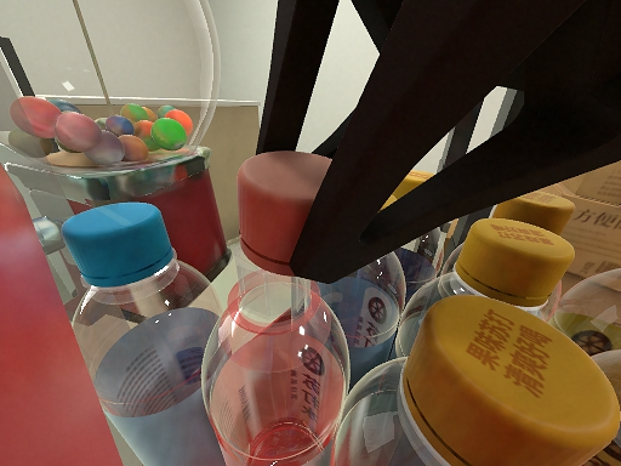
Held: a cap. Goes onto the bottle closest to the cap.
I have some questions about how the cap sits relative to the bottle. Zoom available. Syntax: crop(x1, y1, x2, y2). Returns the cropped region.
crop(170, 140, 400, 370)
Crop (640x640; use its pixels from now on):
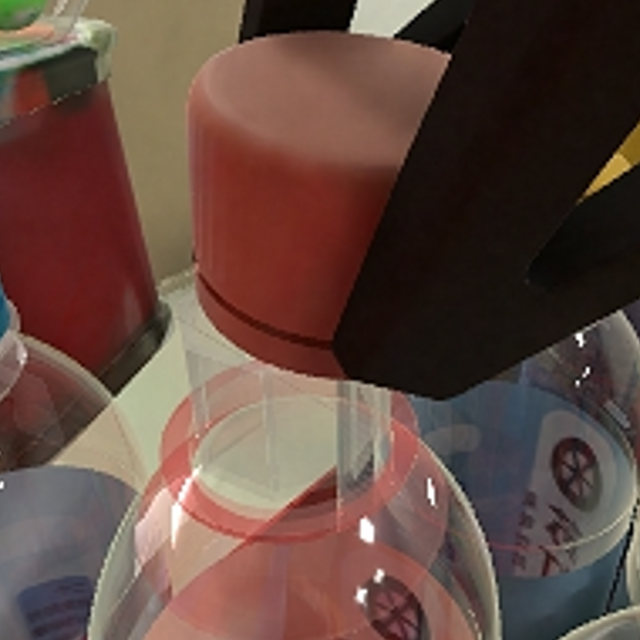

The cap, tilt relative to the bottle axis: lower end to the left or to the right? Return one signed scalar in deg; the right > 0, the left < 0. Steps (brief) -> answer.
Lower end at (343, 272)
20 mm back along its center line: (362, 90)
If it were straight, that would be at (342, 78)
The difference has a component of 17.3 px to the right
At about 11.45 px/mm, that's 17.3 / 11.45 = 1.5 mm
Its top leans asin(1.5 / 20) = 4° that way, so its lower end points to the left
Final answer: -4

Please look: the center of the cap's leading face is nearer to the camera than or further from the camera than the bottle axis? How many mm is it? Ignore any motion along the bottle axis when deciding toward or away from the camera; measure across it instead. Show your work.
Lower end at (343, 272), bottle at (285, 306)
Gap along the axis ≈ 6.3 mm
Pushed straight on, it lands at (343, 322)
Its miss has a component of 18.6 px nearer to the camera
Scale that way ≈ 5.03 px/mm
Offset = 18.6 / 5.03 = 3.7 mm
Final answer: 3.7 mm nearer

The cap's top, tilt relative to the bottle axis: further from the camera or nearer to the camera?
nearer

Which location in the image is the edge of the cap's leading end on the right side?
(481, 276)
